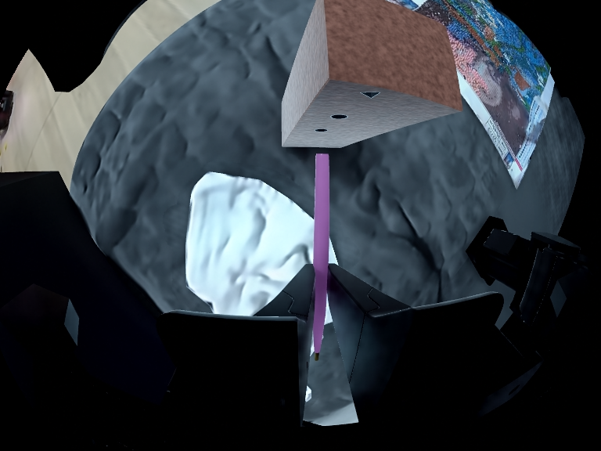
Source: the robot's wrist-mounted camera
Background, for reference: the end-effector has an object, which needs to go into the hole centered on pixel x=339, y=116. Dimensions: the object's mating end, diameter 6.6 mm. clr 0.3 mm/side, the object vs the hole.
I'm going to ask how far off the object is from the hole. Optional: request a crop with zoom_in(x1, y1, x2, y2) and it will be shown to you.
zoom_in(250, 90, 390, 230)
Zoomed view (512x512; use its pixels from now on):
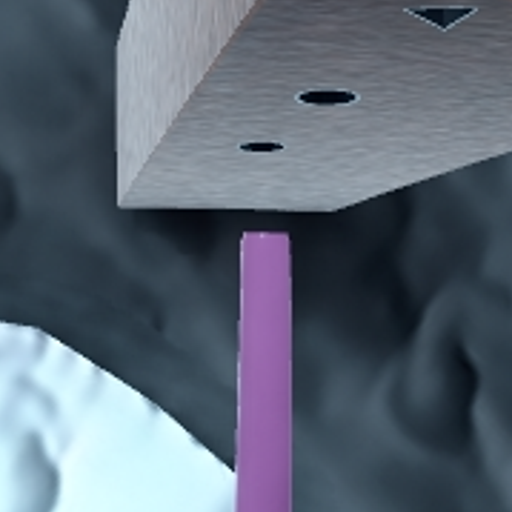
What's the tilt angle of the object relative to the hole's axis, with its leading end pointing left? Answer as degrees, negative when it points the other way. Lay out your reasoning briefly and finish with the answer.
Leading end at (265, 233)
30 mm back along its center line: (263, 489)
If it were straight, that would be at (266, 496)
The difference has a component of 4.2 px left
At about 8.51 px/mm, that's 4.2 / 8.51 = 0.5 mm
Its back end leans asin(0.5 / 30) = 1° that way, so its leading end points right
Final answer: -1
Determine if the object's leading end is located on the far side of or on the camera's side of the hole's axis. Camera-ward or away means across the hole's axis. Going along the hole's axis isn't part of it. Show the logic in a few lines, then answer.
Leading end at (265, 233), hole at (327, 97)
Gap along the axis ≈ 18.1 mm
Pushed straight in, it lands at (262, 79)
Its miss has a component of 18.9 px towards the camera
Scale that way ≈ 2.29 px/mm
Offset = 18.9 / 2.29 = 8.3 mm
Final answer: camera's side
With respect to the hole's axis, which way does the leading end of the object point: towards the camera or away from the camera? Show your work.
Leading end at (265, 233)
30 mm back along its center line: (263, 489)
If it were straight, that would be at (266, 496)
The difference has a component of 5.6 px away from the camera
At about 1.8 px/mm, that's 5.6 / 1.8 = 3.1 mm
Its back end leans asin(3.1 / 30) = 6° that way, so its leading end points towards the camera
Final answer: towards
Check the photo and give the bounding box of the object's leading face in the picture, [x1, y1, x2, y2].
[241, 232, 289, 233]
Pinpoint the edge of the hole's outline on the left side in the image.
(297, 97)
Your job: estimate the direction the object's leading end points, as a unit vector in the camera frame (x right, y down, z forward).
[-0.01, -0.95, -0.31]
